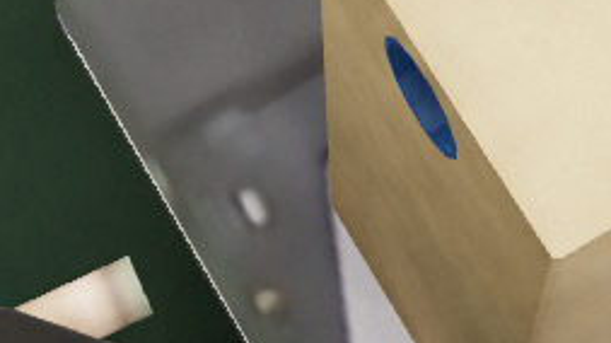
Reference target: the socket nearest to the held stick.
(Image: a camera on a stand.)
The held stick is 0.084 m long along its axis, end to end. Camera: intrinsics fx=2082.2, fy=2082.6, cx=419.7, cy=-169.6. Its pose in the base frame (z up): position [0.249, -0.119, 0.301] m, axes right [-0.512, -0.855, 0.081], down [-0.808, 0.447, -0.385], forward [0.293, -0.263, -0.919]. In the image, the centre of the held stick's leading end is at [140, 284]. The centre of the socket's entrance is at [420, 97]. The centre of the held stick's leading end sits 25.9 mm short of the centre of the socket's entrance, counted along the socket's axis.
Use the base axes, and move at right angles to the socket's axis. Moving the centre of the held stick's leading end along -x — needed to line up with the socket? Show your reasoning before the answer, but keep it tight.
Move toward the bottom of the picture ≈ -2.0 mm, along [-0.98, 0.00, -0.19]
Move to the far side ≈ -1.6 mm, along [0.19, 0.00, -0.98]
x: -2.0 × -0.98 + -1.6 × 0.19 = 1.7 mm
=> no
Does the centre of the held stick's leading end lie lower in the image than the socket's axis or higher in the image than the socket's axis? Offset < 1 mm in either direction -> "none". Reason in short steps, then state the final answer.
Leading end at [140, 284], socket at [420, 97]
Gap along the axis ≈ 25.9 mm
Pushed straight in, it lands at [428, 121]
Its miss has a component of 25.0 px toward the bottom of the picture
Scale that way ≈ 12.62 px/mm
Offset = 25.0 / 12.62 = 2.0 mm
=> lower
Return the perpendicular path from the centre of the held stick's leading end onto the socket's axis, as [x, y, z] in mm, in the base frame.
[1.7, 0.0, 1.9]
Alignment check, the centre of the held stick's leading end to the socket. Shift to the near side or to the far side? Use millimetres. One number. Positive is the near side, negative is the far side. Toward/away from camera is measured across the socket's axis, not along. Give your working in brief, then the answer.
Leading end at [140, 284], socket at [420, 97]
Gap along the axis ≈ 25.9 mm
Pushed straight in, it lands at [428, 121]
Its miss has a component of 4.0 px to the far side
Scale that way ≈ 2.55 px/mm
Offset = 4.0 / 2.55 = 1.6 mm
=> 1.6
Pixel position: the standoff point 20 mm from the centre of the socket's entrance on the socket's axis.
[198, 222]
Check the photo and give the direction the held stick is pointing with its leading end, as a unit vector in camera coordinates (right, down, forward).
[0.90, -0.39, 0.18]
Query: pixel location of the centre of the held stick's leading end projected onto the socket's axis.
[129, 261]
